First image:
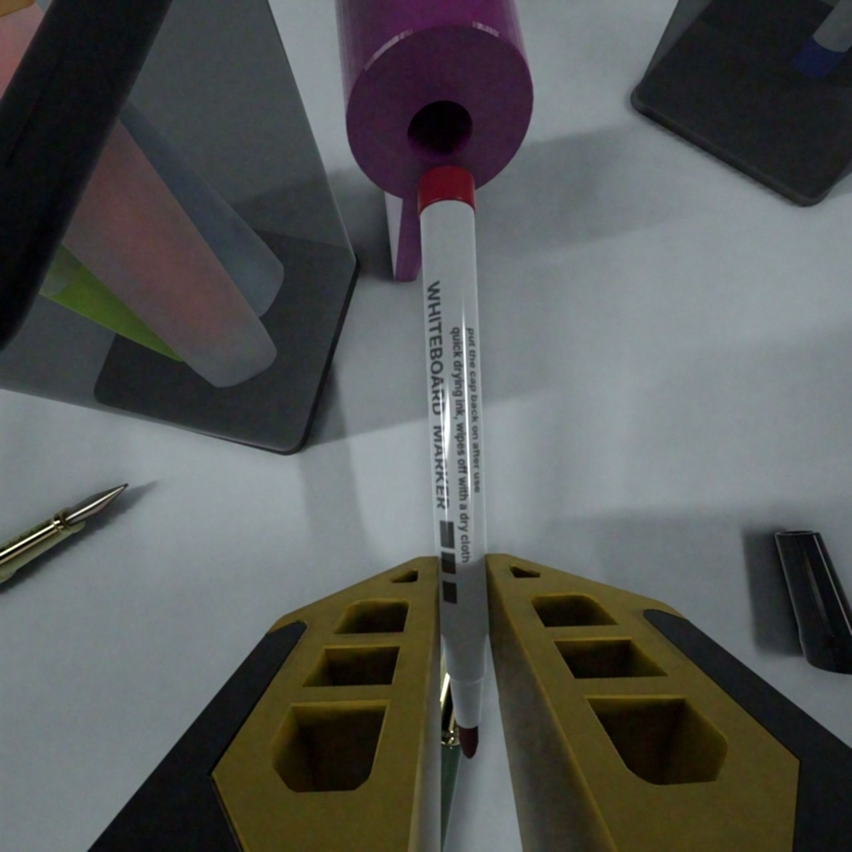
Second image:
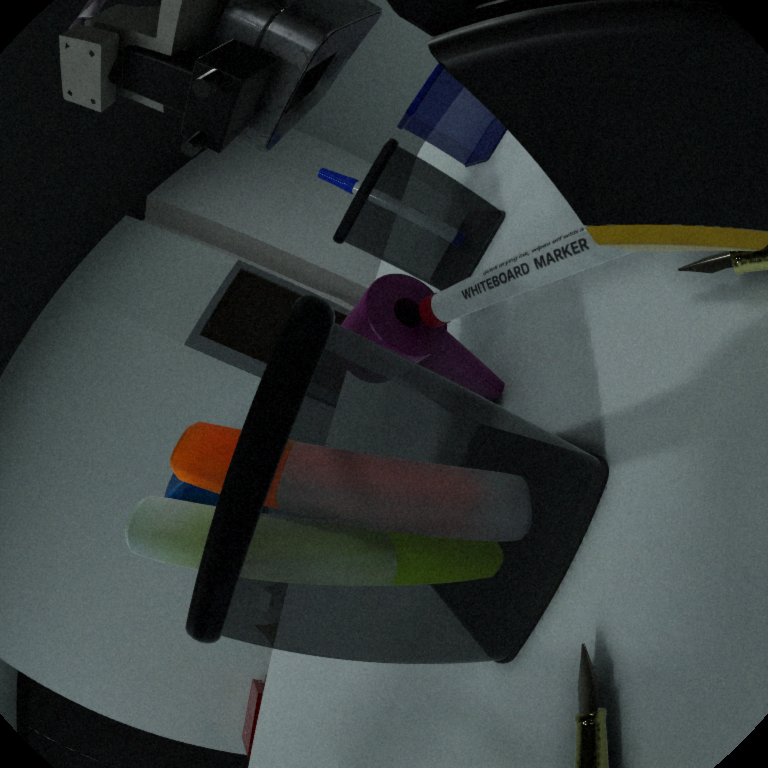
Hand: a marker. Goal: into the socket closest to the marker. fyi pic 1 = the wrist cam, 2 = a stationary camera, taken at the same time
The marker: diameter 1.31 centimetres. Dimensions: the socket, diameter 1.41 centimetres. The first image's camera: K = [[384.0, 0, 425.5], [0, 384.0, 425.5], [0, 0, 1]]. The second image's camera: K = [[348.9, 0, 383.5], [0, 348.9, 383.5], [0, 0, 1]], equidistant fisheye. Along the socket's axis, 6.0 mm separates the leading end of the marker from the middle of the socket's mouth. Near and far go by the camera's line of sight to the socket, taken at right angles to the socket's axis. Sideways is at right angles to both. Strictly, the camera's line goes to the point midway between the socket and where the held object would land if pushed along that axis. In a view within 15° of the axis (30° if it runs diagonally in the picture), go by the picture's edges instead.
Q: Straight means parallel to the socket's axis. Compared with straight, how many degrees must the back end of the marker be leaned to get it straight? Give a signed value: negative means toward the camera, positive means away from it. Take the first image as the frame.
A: -9.2°
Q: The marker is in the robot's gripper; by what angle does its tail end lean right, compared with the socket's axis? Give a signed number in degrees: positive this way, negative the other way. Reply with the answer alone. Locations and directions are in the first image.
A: -5.8
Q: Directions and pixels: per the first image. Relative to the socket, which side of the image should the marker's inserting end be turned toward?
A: Left
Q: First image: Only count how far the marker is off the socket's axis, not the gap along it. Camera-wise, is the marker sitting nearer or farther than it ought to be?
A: farther
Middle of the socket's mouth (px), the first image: [439, 133]
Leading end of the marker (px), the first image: [445, 184]
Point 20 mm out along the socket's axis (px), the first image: [451, 216]
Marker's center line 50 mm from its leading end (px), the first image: [454, 401]
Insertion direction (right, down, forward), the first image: [-0.12, -0.98, 0.18]
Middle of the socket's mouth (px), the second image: [409, 312]
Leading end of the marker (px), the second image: [430, 312]
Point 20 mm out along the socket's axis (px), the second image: [434, 289]
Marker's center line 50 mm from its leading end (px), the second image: [530, 269]
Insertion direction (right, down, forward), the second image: [-0.42, 0.28, 0.87]
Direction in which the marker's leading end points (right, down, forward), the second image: [-0.54, 0.13, 0.83]
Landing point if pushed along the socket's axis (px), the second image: [423, 318]
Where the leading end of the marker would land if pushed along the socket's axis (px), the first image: [442, 161]
